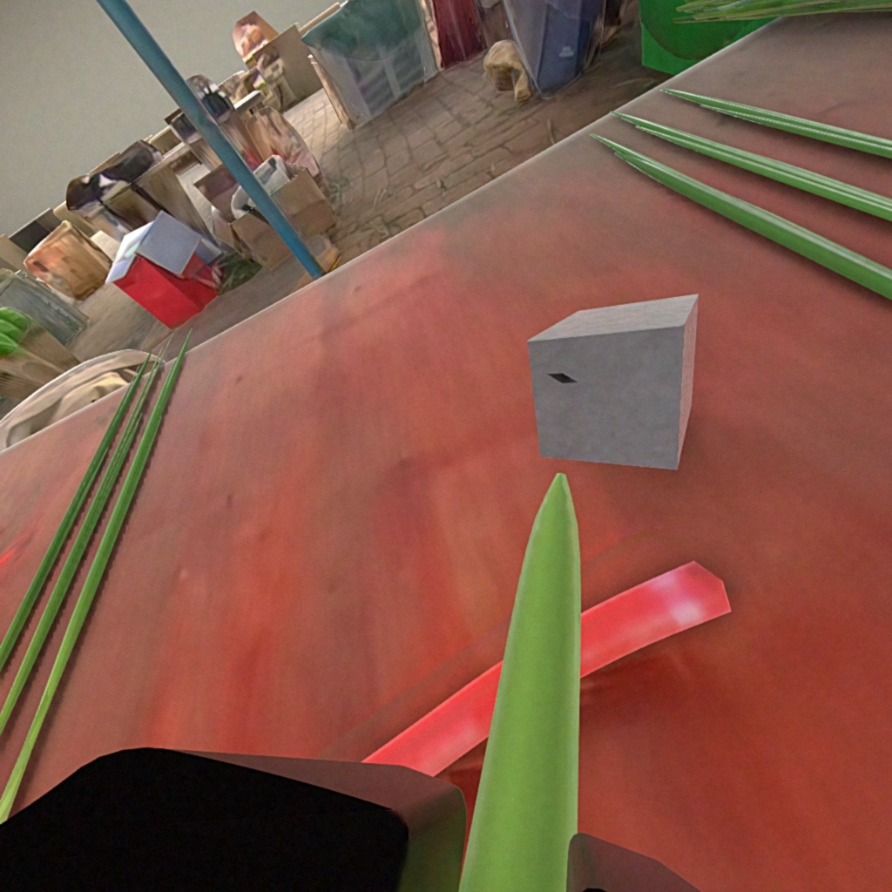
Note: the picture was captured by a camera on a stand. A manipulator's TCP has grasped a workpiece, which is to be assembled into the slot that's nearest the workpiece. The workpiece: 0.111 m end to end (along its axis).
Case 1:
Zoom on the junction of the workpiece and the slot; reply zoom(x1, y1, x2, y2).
zoom(420, 360, 720, 660)
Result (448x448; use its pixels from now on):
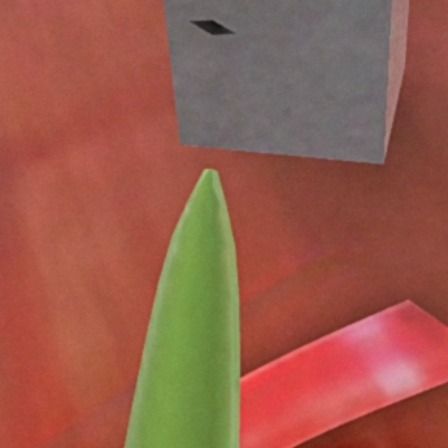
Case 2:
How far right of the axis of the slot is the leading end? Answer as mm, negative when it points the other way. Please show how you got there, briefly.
Leading end at (210, 168), slot at (212, 27)
Gap along the axis ≈ 25.9 mm
Pushed straight in, it lands at (270, 81)
Its miss has a component of 68.0 px right
Scale that way ≈ 7.13 px/mm
Offset = 68.0 / 7.13 = 9.5 mm
Answer: +9.5
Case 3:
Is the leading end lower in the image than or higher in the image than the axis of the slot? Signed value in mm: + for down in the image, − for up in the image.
+6.1
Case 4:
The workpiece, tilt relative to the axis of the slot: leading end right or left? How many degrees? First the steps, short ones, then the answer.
Leading end at (210, 168)
20 mm back along its center line: (196, 301)
If it were straight, that would be at (131, 285)
The difference has a component of 66.8 px right
At about 12.7 px/mm, that's 66.8 / 12.7 = 5.3 mm
Its back end leans asin(5.3 / 20) = 15° that way, so its leading end points left
Answer: Left, 15°
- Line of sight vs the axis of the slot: 25°
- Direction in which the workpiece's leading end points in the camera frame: [0.32, -0.47, 0.83]
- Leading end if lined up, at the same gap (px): (136, 97)
